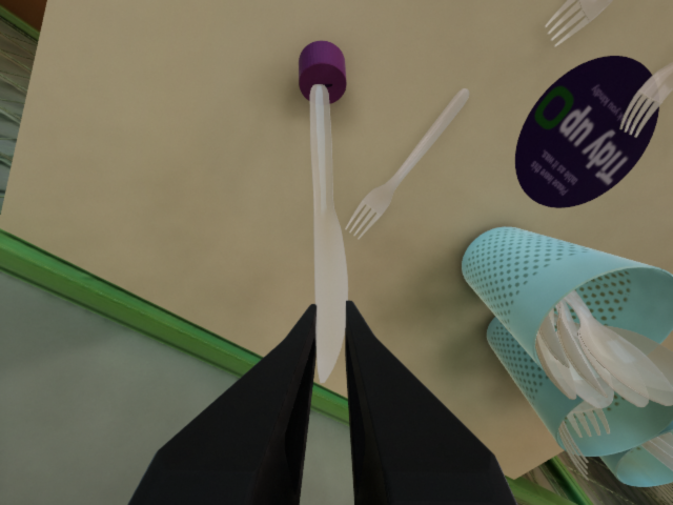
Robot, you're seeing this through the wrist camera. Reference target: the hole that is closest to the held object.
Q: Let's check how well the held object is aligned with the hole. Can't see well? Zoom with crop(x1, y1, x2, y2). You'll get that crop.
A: crop(270, 40, 380, 150)
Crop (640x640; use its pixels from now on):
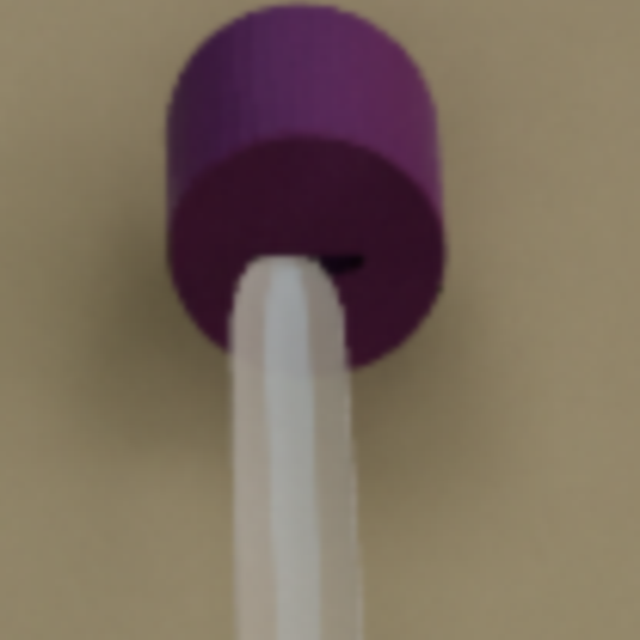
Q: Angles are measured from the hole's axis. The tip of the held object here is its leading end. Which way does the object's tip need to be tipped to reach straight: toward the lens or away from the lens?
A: Toward the lens, by 6°.
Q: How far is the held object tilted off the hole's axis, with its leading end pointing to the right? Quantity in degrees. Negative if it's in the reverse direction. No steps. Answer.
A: -1
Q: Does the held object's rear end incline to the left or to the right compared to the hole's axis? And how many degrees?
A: 1° right
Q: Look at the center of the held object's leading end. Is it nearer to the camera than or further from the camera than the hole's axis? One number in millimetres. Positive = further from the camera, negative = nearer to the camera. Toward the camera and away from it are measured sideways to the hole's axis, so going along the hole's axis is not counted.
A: -5.8
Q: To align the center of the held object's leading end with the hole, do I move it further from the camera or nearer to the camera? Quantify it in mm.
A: 5.8 mm further
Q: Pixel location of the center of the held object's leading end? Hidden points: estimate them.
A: (284, 258)
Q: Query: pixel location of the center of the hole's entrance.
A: (308, 267)
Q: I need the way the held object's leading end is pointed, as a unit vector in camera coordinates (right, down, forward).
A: [-0.06, -0.95, 0.30]
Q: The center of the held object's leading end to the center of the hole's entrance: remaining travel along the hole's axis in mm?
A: 4.7 mm
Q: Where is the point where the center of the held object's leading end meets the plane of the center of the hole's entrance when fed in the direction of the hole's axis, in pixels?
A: (282, 221)
